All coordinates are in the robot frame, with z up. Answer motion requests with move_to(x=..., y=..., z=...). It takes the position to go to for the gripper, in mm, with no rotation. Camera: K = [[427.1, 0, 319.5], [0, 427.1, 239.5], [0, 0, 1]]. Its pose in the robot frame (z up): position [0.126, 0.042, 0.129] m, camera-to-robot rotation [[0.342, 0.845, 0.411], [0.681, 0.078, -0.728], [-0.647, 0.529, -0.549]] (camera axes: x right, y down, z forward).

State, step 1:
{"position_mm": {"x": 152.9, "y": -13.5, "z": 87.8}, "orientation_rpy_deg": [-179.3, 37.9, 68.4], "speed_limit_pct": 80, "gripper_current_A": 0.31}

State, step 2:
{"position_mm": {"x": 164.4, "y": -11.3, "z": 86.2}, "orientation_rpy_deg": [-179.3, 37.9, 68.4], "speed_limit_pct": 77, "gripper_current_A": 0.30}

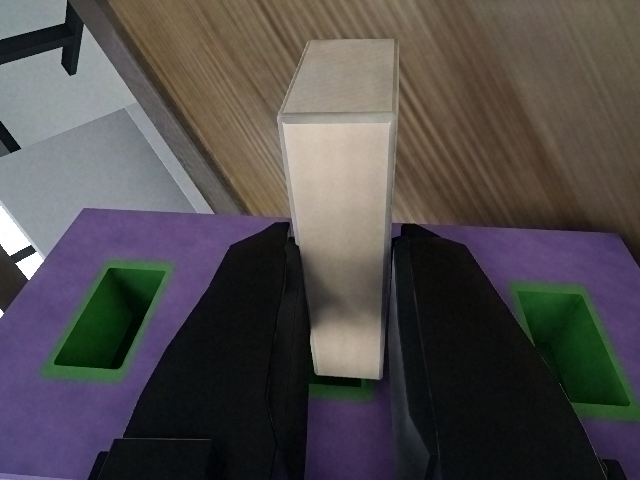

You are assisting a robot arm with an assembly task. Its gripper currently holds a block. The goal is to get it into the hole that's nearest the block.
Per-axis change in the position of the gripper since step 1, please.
{"x": 11.5, "y": 2.2, "z": -1.6}

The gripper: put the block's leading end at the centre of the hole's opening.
move_to(x=164.0, y=-15.1, z=89.0)
